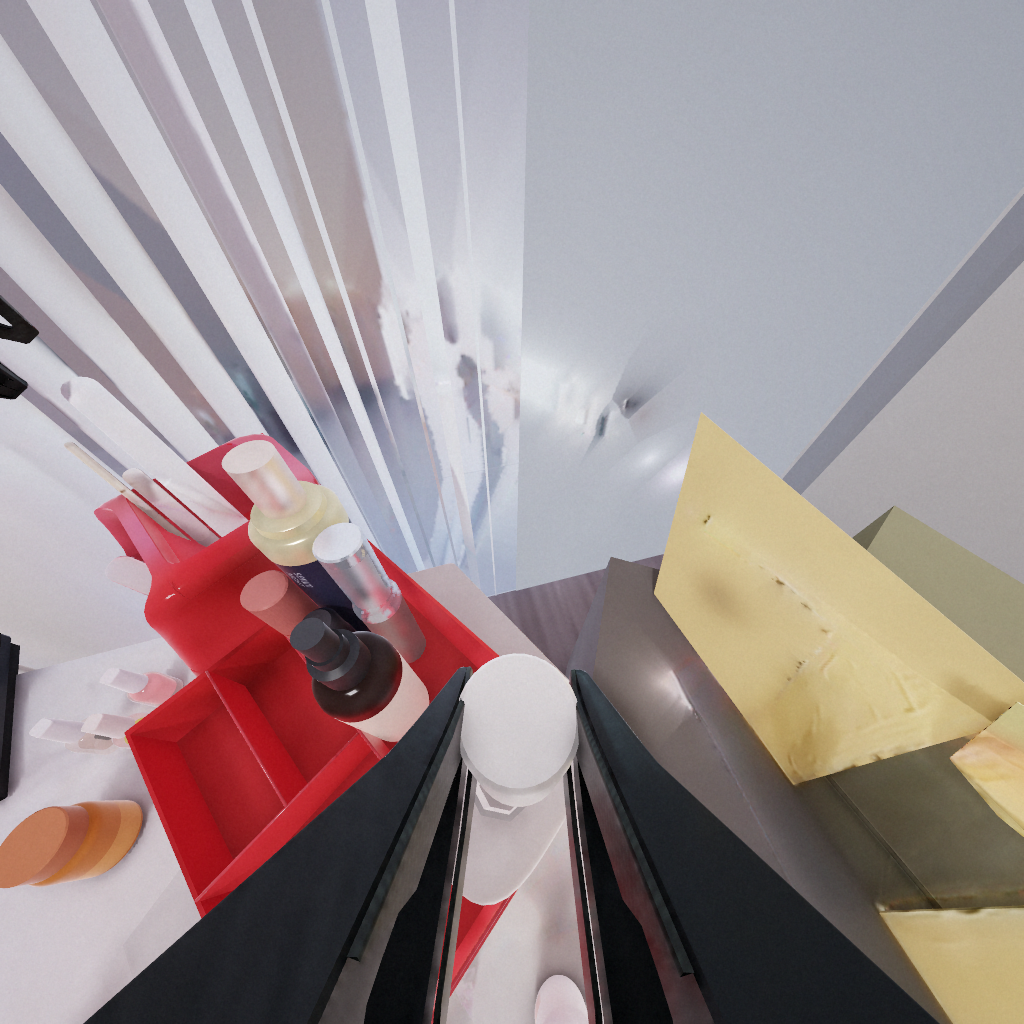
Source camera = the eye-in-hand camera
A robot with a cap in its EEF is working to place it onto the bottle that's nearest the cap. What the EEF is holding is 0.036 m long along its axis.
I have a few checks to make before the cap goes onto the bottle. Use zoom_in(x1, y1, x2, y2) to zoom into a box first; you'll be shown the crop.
zoom_in(430, 660, 650, 880)
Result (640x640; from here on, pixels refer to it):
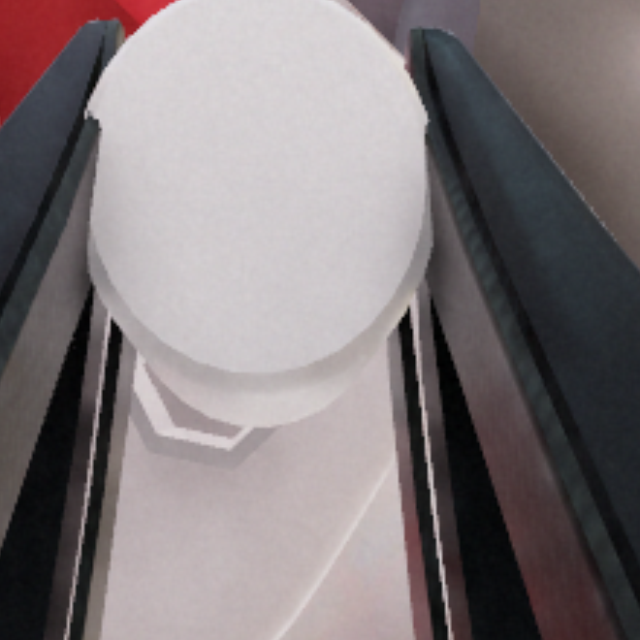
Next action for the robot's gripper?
Tilt the cap's upper end 3° down in the image, pivoting on its bottom. Move the cap 4.6 mm left and 5.9 mm down in the image. Then slide it straight on.
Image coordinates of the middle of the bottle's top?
(209, 331)
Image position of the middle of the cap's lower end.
(256, 248)
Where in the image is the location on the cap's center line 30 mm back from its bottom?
(255, 180)
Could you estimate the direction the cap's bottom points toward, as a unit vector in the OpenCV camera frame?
[0.02, 0.66, 0.75]
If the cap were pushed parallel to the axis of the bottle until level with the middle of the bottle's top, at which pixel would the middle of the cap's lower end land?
(255, 259)
